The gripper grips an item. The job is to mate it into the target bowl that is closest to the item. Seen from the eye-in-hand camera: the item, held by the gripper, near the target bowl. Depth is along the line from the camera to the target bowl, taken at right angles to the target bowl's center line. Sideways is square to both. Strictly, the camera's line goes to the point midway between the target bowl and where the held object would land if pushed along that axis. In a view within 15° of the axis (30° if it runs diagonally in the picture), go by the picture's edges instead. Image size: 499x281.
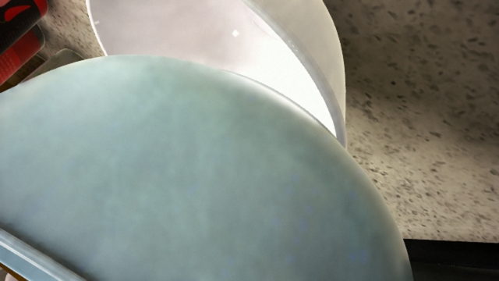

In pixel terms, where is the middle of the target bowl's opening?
(206, 86)

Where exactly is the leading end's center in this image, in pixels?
(257, 142)

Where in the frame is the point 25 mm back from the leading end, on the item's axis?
(224, 195)

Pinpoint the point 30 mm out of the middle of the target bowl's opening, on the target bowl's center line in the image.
(160, 137)

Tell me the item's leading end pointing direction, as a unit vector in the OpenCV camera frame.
[0.48, -0.77, 0.42]

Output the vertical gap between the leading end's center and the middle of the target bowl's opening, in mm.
12

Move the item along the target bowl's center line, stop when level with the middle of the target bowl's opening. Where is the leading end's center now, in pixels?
(274, 119)

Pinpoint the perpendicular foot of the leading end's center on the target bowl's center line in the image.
(188, 106)

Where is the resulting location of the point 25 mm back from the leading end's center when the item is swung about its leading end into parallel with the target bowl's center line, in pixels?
(218, 191)

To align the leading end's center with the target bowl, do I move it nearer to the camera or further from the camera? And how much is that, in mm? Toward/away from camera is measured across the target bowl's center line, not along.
16 mm further

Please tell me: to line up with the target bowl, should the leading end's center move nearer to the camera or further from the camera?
Further

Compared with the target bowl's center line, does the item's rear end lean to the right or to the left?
Right

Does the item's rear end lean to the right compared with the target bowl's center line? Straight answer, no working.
Yes

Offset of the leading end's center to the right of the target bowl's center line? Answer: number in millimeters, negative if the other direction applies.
30
